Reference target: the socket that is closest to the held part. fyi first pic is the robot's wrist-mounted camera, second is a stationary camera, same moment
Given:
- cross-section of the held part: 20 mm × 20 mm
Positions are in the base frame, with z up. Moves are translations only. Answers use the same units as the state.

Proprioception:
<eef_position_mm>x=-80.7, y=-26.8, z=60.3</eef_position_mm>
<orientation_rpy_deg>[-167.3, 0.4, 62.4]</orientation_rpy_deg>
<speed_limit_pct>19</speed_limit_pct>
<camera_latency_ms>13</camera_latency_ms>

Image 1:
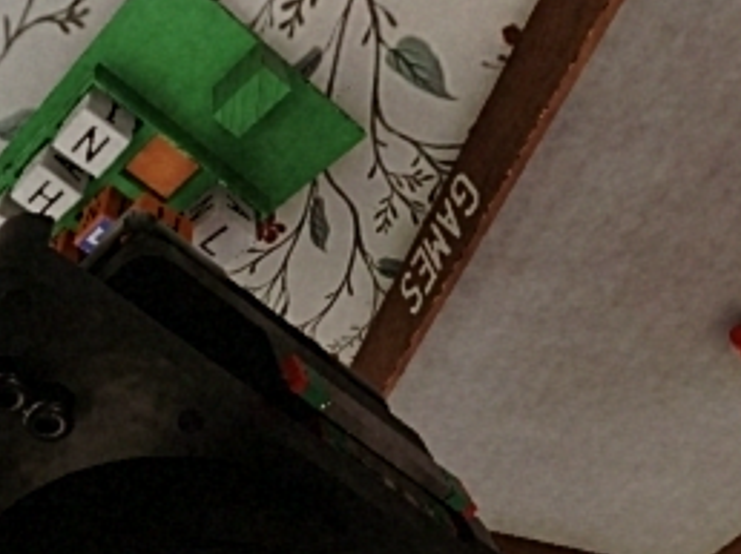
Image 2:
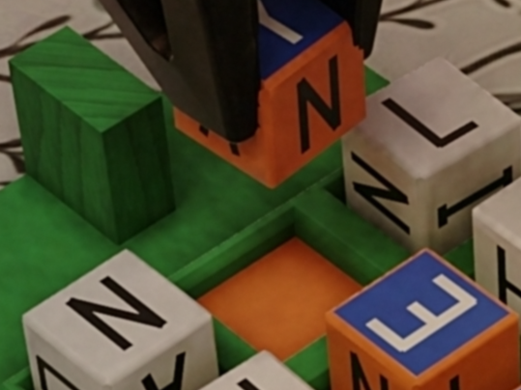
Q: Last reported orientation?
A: [-167.3, 0.4, 62.4]
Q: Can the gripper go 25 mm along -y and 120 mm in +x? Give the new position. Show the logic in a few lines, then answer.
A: Now at x=-80.7, y=-26.8, z=60.3
Move by x=120.0, y=-25.0, z=0.0
x: -80.7 + 120.0 = 39.3
y: -26.8 - 25.0 = -51.8
z: 60.3 + 0.0 = 60.3
Answer: x=39.3, y=-51.8, z=60.3
